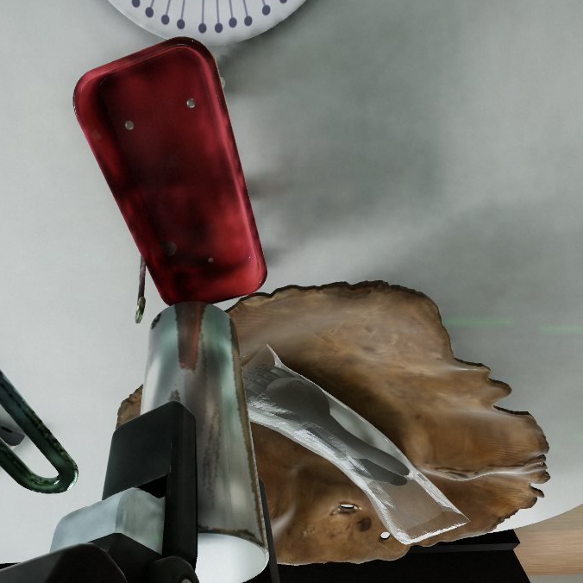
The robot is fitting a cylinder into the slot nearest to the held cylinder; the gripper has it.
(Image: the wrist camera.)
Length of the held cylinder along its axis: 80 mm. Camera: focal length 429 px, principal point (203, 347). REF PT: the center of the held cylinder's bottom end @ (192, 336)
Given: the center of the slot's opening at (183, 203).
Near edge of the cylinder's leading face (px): (193, 300)
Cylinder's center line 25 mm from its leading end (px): (193, 386)
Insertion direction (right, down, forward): [-0.02, -0.68, 0.73]
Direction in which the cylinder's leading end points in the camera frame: [-0.03, -0.66, 0.75]
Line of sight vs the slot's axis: 24 degrees
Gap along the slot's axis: 38.1 mm
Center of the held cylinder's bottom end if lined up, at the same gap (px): (182, 256)
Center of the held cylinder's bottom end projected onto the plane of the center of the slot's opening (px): (192, 278)
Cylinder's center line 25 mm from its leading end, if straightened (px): (192, 387)
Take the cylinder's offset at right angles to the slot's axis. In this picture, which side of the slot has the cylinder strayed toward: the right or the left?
It has strayed toward the right.
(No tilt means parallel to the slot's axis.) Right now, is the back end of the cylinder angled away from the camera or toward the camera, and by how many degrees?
Toward the camera, 2 degrees
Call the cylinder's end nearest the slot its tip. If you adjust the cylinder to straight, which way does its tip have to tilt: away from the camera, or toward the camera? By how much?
Toward the camera, 2 degrees
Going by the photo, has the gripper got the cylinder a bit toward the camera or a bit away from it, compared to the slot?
A bit away from the camera, 33.3 mm.
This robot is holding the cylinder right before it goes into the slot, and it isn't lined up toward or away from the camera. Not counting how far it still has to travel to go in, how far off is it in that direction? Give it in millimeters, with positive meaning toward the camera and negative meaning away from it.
-33.3 mm
